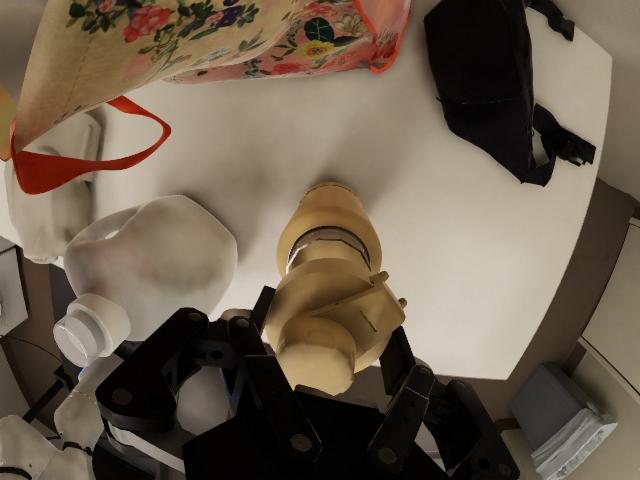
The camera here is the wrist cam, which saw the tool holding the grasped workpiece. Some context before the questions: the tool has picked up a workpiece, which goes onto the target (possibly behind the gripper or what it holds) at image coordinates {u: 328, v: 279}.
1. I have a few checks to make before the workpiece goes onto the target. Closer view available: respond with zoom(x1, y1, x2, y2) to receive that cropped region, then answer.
zoom(230, 190, 450, 410)
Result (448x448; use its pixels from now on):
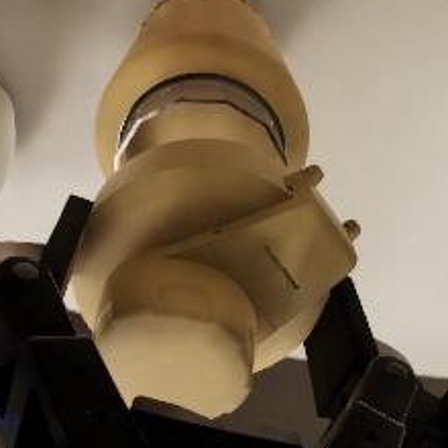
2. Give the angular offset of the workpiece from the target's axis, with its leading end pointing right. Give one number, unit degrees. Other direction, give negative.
+1
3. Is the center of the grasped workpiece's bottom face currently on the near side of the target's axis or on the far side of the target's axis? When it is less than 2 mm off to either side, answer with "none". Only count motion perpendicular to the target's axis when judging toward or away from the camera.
none
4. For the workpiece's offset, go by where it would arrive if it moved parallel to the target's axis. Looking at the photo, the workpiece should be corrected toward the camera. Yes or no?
Yes
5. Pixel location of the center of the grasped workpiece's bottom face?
(203, 248)
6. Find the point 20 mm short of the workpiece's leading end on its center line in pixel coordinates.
(200, 286)
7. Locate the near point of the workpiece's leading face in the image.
(206, 136)
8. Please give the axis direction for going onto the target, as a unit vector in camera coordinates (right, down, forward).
[0.04, -0.29, 0.95]
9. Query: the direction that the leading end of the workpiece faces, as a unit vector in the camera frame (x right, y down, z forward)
[0.06, -0.28, 0.96]
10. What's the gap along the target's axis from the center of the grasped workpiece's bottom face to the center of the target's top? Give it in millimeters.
44.1 mm
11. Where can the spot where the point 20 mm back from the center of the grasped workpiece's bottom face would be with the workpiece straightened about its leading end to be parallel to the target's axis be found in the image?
(202, 287)
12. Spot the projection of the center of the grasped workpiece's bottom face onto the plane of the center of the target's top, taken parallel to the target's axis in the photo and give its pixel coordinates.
(204, 185)
